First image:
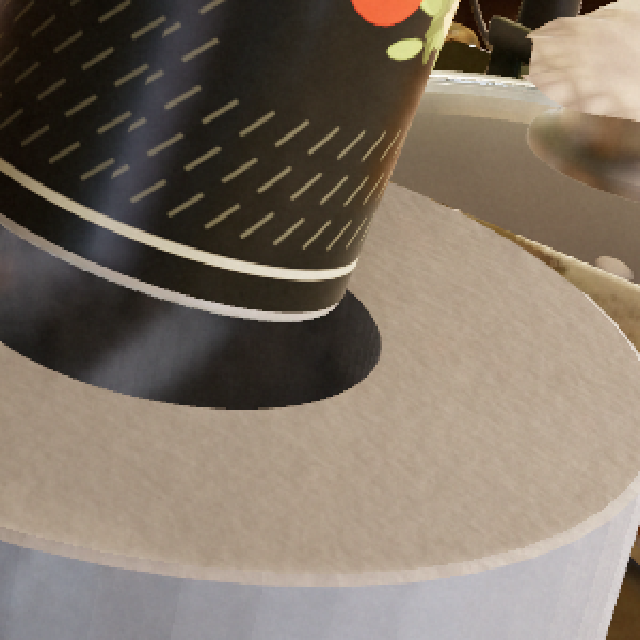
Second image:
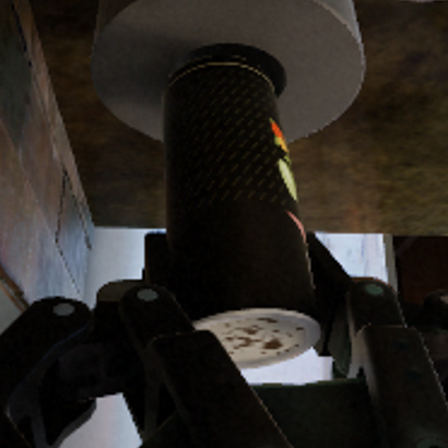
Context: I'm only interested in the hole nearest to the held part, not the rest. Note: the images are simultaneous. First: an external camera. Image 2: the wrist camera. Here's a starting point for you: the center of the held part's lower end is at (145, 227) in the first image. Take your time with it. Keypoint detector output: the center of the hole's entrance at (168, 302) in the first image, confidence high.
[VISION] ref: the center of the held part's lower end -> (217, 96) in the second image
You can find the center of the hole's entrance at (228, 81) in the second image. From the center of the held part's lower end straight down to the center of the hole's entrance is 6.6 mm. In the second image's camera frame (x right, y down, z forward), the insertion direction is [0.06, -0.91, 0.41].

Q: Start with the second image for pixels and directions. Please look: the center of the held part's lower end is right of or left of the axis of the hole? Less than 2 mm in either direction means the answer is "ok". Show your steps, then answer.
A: Leading end at (217, 96), hole at (228, 81)
Gap along the axis ≈ 6.6 mm
Pushed straight in, it lands at (217, 82)
Its miss has a component of 10.5 px left
Scale that way ≈ 2.81 px/mm
Offset = 10.5 / 2.81 = 3.7 mm
Answer: left
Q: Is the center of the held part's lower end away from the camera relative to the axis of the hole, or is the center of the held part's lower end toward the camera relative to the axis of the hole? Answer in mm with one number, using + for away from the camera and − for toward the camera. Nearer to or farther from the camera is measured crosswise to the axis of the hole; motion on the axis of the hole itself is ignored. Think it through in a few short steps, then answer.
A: The second image: leading end at (217, 96), hole at (228, 81)
The first image: leading end at (145, 227), hole at (168, 302)
Let g be the gap along the axis, d the offset away from the second image's camera, and s the offset to the right in the second image
s ≈ -3.7 mm
In the second image it looks 5.3 mm out along the axis: 0.79 g + 0.62 d + 0.01 s = 5.3
In the first image it looks 6.5 mm out along the axis: 0.91 g - 0.38 d - 0.17 s = 6.5
Solving: g = 6.6 mm, d = 0.3 mm
Answer: 0.3
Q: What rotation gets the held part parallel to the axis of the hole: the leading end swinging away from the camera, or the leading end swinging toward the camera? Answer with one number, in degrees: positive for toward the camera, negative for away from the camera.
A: 10
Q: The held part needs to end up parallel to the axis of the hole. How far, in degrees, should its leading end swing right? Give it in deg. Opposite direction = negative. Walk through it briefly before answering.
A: Leading end at (217, 96)
50 mm back along its center line: (234, 214)
If it were straight, that would be at (218, 228)
The difference has a component of 15.8 px right
At about 3.31 px/mm, that's 15.8 / 3.31 = 4.8 mm
Its back end leans asin(4.8 / 50) = 6° that way, so its leading end points left
Answer: 6
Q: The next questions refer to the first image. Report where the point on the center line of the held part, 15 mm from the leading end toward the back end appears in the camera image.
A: (200, 83)
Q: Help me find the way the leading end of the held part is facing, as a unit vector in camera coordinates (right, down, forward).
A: [-0.38, 0.88, 0.27]
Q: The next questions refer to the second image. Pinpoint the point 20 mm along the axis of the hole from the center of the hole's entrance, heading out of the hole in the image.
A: (229, 128)
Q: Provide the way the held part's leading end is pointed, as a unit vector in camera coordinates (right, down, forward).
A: [-0.02, -0.82, 0.57]
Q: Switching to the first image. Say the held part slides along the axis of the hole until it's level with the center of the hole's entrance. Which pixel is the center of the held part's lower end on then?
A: (133, 289)
